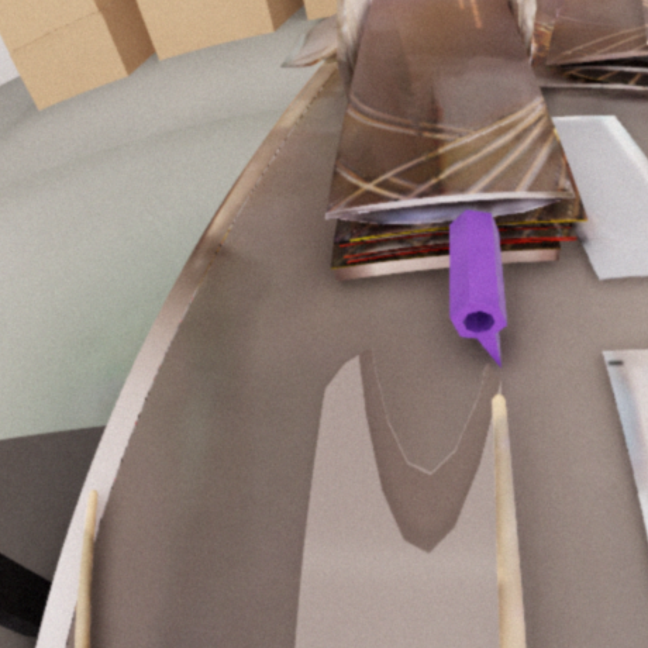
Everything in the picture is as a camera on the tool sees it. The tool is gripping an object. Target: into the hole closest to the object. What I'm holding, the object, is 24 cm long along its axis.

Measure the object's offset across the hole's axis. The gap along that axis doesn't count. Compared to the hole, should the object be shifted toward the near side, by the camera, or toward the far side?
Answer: Toward the far side, 1.7 mm.
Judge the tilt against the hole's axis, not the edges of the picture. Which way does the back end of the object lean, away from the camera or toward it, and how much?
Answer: Toward the camera, 5 degrees.
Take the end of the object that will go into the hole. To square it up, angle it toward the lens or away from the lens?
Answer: Toward the lens
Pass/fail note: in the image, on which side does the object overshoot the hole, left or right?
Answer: Right
